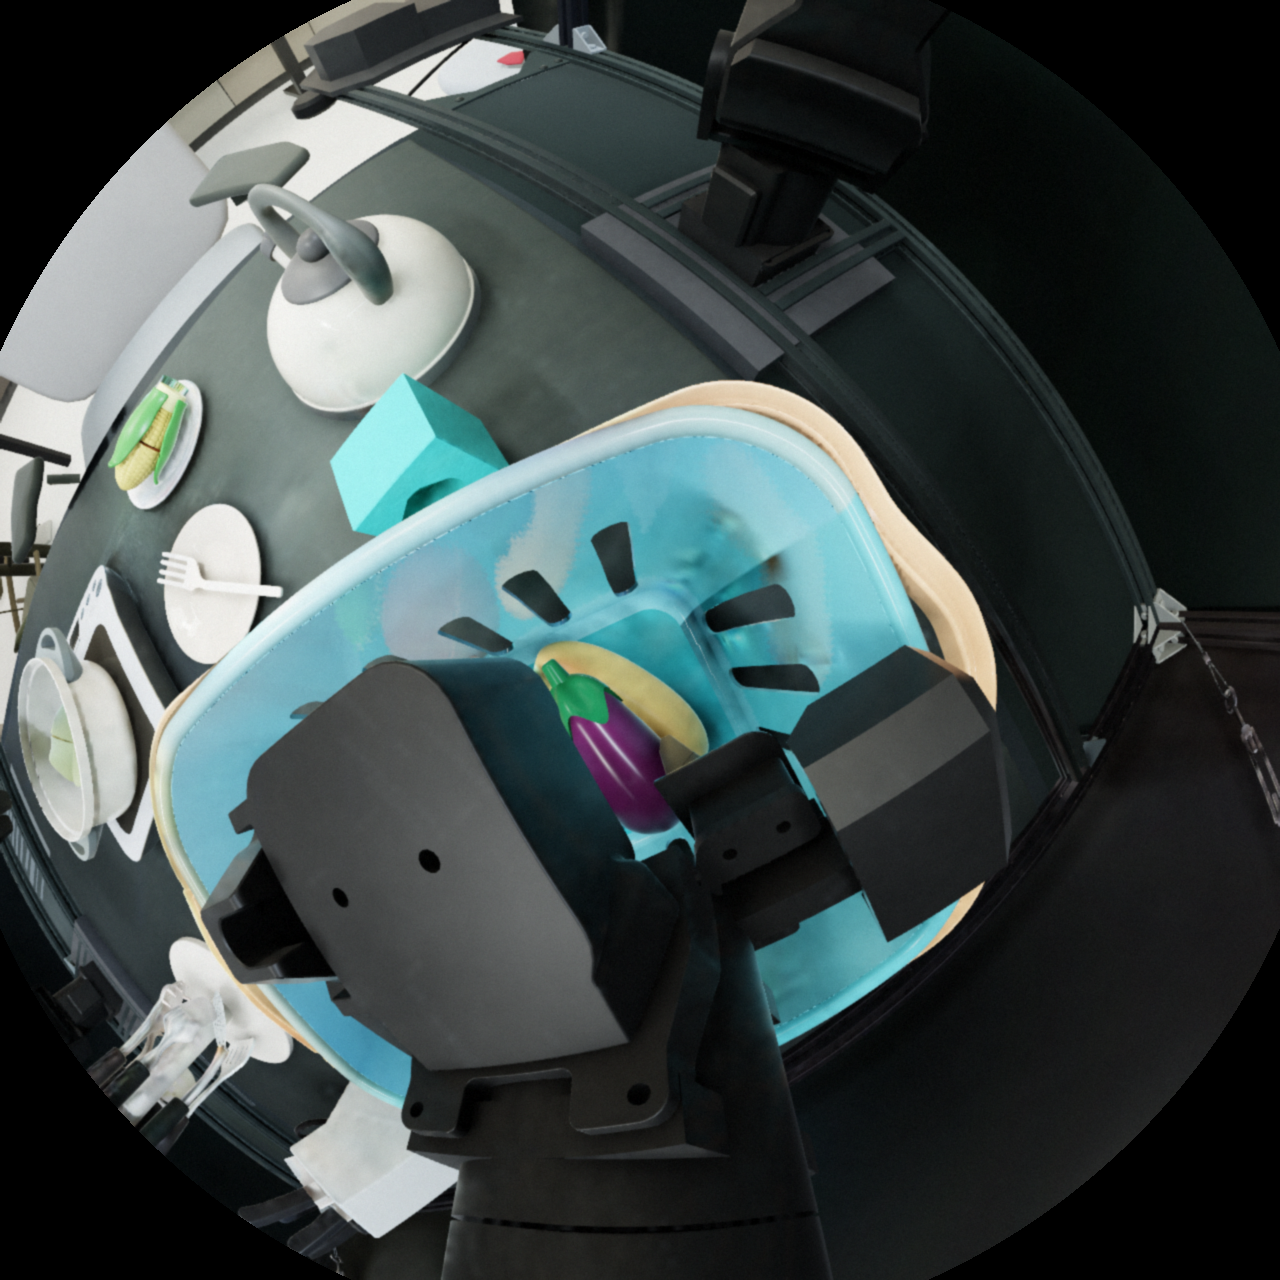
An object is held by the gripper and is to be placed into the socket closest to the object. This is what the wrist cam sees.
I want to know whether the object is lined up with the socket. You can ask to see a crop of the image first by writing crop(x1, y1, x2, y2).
crop(270, 400, 800, 930)
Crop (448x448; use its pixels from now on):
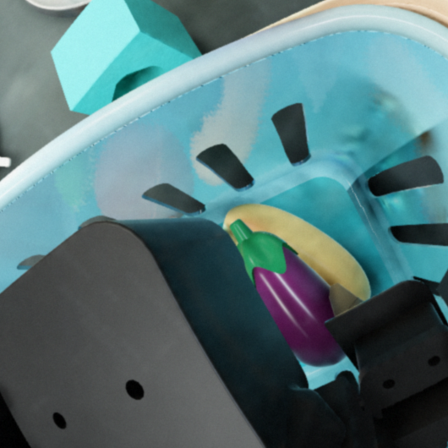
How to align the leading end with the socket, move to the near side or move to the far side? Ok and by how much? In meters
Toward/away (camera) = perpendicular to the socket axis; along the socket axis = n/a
near side, 0.016 m
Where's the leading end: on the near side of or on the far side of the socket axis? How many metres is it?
far side, 0.016 m
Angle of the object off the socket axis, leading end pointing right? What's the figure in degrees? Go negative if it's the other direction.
-7
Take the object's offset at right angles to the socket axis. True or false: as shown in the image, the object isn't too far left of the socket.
True
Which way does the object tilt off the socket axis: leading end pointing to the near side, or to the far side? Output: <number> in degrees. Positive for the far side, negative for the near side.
-17
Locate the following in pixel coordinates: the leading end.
(233, 221)
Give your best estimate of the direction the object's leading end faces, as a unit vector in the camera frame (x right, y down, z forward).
[-0.59, -0.80, -0.12]
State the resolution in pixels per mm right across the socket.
2.1
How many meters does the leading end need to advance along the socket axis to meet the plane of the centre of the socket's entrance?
0.073 m
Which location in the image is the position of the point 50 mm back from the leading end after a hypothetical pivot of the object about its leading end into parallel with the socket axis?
(295, 321)
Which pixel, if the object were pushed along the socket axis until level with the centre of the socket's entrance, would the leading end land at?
(164, 98)
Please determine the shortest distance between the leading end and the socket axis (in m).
0.018 m
